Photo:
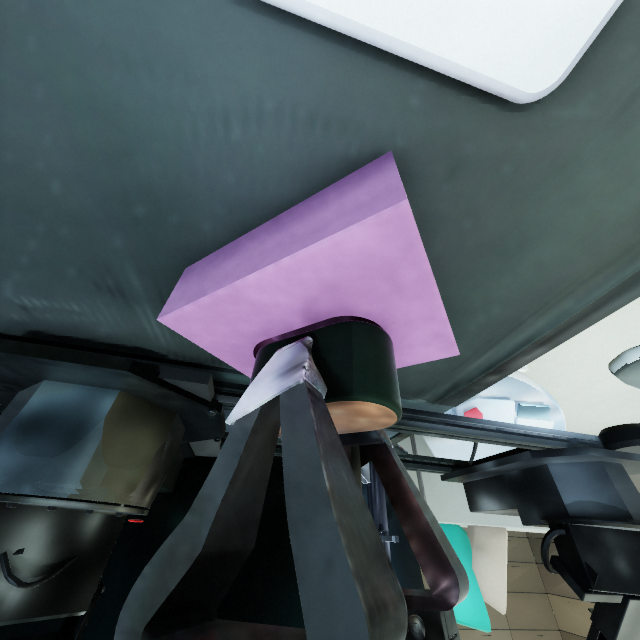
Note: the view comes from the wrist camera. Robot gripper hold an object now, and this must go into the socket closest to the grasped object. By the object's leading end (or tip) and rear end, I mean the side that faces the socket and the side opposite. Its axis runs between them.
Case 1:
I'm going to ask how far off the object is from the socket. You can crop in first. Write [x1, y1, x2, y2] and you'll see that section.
[190, 230, 480, 520]
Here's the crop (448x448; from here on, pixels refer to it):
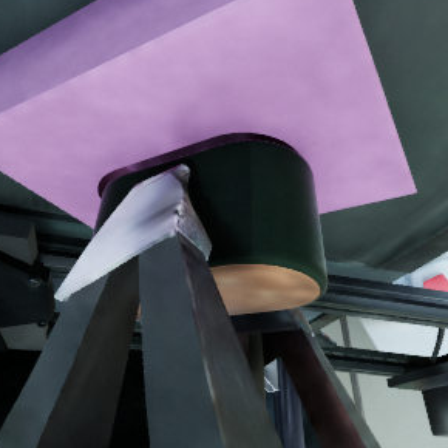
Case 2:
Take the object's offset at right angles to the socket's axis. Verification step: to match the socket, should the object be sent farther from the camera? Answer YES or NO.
YES
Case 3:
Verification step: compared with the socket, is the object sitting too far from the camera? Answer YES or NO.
NO
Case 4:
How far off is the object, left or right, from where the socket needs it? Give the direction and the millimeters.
2.0 mm right
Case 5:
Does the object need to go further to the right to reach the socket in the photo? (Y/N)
N
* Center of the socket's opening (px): (196, 186)
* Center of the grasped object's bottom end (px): (202, 188)
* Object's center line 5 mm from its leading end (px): (201, 202)
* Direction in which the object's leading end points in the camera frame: [0.06, -0.78, 0.63]
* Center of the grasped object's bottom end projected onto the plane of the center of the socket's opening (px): (202, 182)
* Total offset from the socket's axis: 3.0 mm
